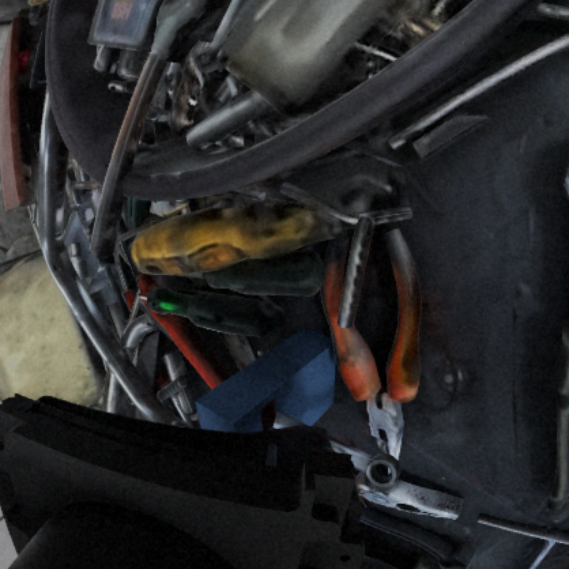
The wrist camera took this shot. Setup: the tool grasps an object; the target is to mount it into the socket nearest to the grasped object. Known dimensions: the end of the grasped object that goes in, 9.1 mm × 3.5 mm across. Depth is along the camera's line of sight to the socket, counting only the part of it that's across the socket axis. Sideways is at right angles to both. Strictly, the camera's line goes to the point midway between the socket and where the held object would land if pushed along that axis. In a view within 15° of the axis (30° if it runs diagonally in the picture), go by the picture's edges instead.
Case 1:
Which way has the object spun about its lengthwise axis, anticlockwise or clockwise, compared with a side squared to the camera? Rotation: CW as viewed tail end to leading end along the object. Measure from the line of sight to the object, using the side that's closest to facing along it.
Anticlockwise
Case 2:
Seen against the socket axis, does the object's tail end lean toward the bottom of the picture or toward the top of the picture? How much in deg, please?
Down, 1 deg
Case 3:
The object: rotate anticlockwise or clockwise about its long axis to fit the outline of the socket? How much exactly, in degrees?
Unclear from this view: somewhere between 16 deg anticlockwise and 51 deg anticlockwise. I'd look again from closer, or from another side.
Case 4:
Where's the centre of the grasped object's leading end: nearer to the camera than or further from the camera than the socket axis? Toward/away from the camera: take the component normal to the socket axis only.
Further
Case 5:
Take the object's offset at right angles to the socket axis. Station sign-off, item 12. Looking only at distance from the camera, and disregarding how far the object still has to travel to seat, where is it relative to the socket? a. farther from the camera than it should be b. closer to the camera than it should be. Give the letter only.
a
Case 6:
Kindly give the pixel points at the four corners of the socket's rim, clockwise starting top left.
[261, 410], [273, 400], [275, 422], [263, 432]
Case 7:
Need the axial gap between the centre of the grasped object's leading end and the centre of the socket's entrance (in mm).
2 mm
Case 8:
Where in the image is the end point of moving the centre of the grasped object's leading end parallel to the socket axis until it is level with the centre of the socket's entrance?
[273, 417]
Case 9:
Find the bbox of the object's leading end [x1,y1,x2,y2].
[272, 410, 280, 427]
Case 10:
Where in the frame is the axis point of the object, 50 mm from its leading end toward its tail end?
[367, 463]
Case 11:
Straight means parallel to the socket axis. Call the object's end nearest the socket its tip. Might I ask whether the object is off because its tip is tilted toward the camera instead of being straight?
Yes
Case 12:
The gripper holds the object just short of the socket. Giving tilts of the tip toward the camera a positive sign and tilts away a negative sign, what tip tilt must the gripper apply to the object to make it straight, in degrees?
-5°
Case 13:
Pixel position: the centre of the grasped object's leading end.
[276, 419]
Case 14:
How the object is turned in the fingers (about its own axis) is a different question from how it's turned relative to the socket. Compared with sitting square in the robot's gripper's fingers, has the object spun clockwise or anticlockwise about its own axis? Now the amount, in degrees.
Hard to tell from this view: somewhere between 12 deg clockwise and 23 deg anticlockwise. I'd look again from closer, or from another side.
